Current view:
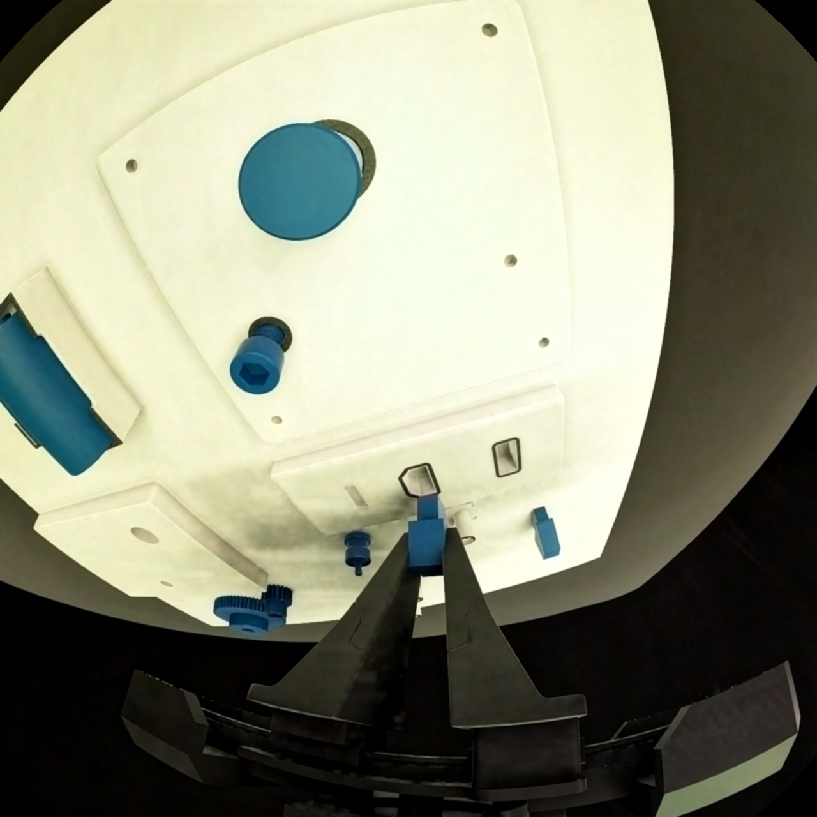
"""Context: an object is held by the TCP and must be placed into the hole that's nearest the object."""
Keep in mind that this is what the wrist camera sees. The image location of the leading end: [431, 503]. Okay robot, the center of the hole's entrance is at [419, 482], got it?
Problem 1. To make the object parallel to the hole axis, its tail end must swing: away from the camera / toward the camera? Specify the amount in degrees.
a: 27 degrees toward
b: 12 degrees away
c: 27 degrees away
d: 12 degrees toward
d

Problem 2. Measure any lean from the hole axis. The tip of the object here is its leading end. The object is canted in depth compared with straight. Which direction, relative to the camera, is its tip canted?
Toward the camera

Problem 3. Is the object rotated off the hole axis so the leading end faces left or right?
right

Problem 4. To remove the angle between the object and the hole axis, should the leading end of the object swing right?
no
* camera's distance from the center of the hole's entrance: 15.1 cm
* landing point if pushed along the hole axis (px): [427, 478]

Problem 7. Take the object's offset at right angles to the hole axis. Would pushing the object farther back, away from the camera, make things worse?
No

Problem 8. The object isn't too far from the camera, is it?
No, it isn't.
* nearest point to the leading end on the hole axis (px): [423, 507]
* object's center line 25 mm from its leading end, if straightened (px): [441, 561]
